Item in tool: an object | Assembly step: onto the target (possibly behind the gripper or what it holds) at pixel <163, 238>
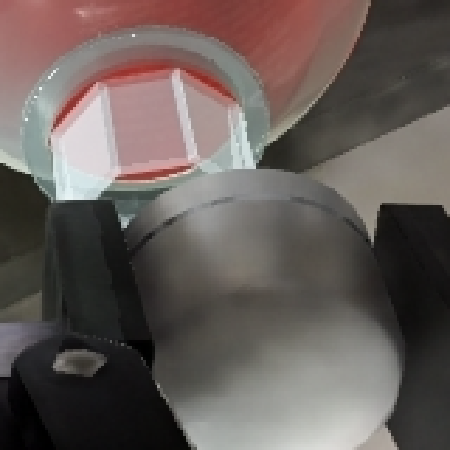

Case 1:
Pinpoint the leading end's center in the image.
(238, 273)

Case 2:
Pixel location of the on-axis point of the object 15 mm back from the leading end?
(259, 362)

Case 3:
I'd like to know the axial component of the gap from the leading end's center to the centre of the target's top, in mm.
7.0

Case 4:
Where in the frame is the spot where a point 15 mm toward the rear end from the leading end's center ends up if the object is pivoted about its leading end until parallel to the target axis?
(259, 368)

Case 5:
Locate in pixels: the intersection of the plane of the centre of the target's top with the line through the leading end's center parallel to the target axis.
(229, 233)

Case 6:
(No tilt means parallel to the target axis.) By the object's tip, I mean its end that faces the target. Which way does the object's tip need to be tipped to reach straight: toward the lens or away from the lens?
Toward the lens, by 3.5°.

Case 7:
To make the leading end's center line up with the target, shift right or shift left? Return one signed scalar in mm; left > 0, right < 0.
7.7
